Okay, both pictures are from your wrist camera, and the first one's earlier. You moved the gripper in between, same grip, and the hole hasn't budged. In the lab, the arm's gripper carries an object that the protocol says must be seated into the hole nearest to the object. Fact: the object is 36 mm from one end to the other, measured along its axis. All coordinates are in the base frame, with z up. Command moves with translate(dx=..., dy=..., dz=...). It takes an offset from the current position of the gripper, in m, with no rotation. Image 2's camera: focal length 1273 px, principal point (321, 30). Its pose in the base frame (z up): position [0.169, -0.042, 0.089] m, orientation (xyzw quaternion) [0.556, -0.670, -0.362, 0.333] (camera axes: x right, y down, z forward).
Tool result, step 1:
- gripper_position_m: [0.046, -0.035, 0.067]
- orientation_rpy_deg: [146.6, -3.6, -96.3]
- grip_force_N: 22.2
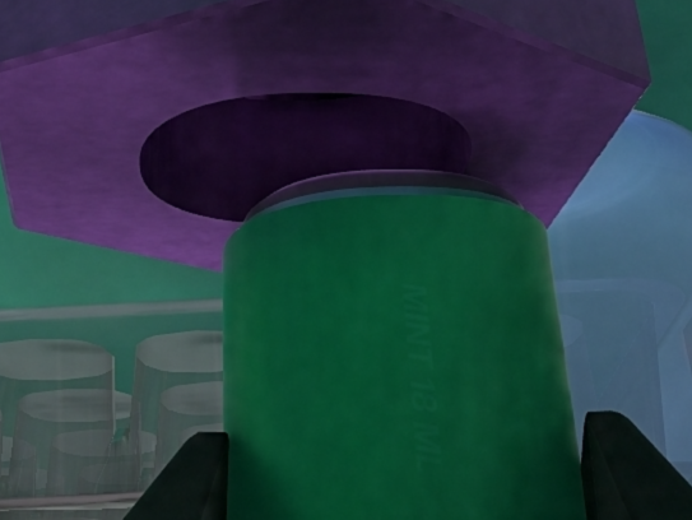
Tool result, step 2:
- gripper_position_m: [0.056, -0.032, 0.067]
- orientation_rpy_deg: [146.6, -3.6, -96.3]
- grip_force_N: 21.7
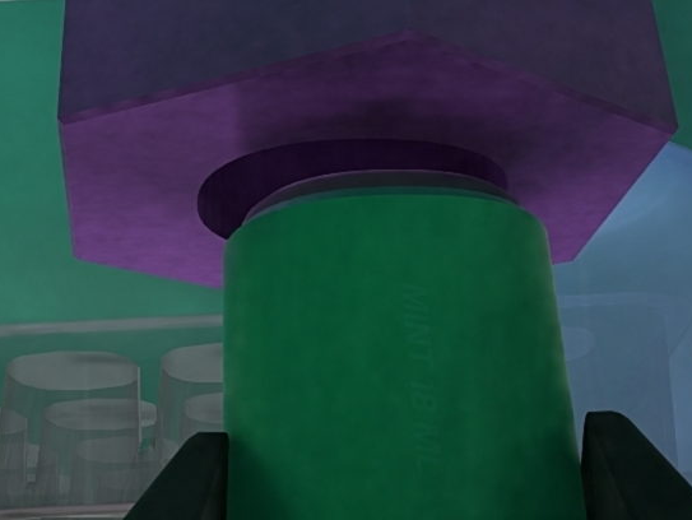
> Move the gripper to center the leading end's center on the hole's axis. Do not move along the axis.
translate(dx=-0.005, dy=0.003, dz=0.000)
